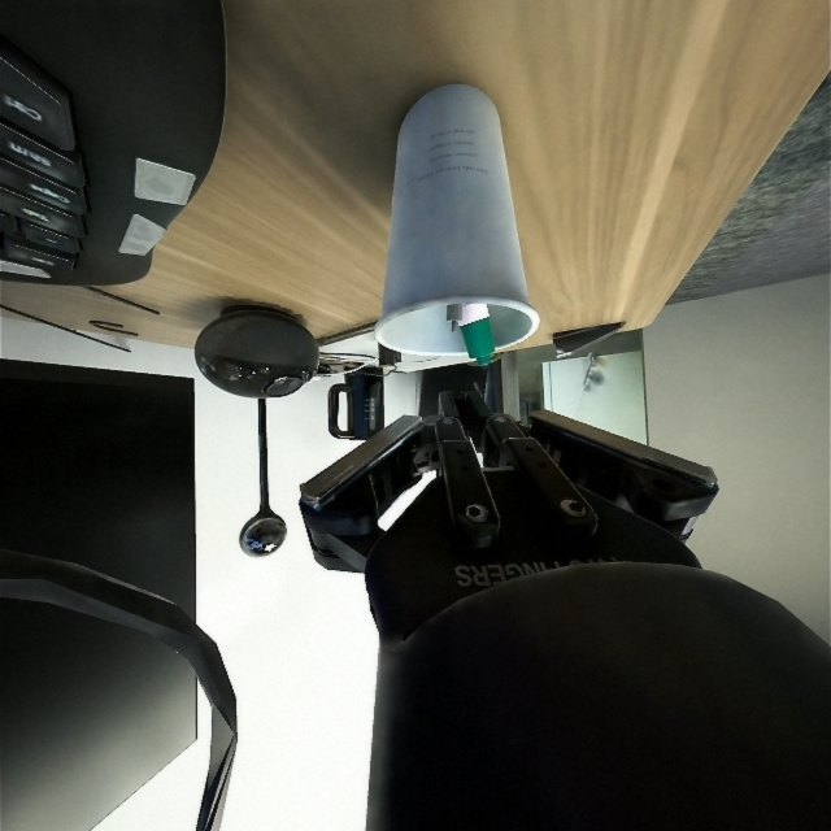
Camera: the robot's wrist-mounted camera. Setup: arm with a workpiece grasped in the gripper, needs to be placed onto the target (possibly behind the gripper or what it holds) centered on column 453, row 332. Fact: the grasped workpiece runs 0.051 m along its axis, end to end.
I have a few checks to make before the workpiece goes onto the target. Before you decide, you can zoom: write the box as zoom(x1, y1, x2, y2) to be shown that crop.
zoom(410, 280, 540, 410)
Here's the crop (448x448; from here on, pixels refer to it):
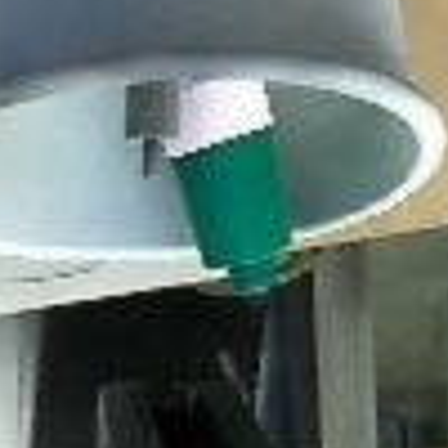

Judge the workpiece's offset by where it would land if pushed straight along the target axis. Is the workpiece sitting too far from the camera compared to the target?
Yes

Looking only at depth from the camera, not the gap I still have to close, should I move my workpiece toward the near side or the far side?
Toward the near side.

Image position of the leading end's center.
(160, 413)

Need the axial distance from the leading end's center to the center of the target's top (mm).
38 mm

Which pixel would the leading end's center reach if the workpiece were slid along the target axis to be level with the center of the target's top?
(152, 201)

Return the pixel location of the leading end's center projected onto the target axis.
(159, 408)
